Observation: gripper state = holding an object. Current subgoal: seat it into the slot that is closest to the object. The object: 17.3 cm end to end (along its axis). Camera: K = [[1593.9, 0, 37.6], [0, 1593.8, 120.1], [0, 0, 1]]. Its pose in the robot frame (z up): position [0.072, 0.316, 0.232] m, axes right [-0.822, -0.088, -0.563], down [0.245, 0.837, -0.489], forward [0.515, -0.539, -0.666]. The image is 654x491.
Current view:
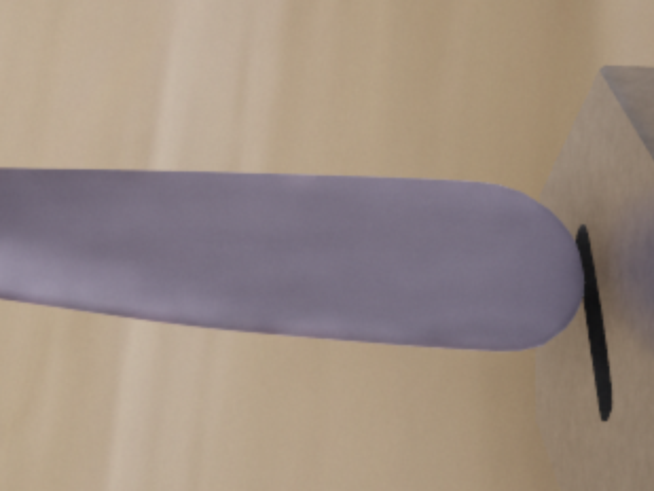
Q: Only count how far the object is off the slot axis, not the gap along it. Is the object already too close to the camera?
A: Yes
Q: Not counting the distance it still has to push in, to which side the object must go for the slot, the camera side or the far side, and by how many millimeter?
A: To the far side, 1.4 mm.
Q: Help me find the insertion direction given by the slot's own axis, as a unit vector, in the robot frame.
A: [-0.84, -0.03, -0.55]
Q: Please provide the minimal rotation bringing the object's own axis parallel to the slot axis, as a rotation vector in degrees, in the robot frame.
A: [0, 5, 0]
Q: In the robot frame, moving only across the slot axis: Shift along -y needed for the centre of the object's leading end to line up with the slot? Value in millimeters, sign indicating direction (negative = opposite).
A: -3.5
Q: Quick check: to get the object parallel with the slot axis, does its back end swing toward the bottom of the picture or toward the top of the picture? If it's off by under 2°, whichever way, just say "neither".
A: down
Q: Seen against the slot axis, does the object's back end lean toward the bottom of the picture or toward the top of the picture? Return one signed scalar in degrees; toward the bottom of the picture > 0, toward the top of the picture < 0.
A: -2.8
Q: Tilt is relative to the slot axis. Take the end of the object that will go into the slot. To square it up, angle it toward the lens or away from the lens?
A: Toward the lens
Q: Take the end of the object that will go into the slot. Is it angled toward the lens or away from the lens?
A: Away from the lens
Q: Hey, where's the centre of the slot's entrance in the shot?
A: (594, 318)
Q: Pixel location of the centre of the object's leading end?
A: (580, 272)
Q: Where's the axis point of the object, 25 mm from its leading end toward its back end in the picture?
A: (342, 251)
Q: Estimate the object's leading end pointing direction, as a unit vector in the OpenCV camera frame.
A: [1.00, 0.09, 0.02]
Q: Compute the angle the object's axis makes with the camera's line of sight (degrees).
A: 69.7
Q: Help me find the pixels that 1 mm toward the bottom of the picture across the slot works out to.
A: 9.6
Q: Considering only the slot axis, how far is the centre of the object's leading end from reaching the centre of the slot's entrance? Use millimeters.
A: 1.8 mm
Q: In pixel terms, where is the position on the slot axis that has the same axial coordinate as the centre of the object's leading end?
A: (576, 317)
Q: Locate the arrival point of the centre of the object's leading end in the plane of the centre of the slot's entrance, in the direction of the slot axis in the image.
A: (598, 273)
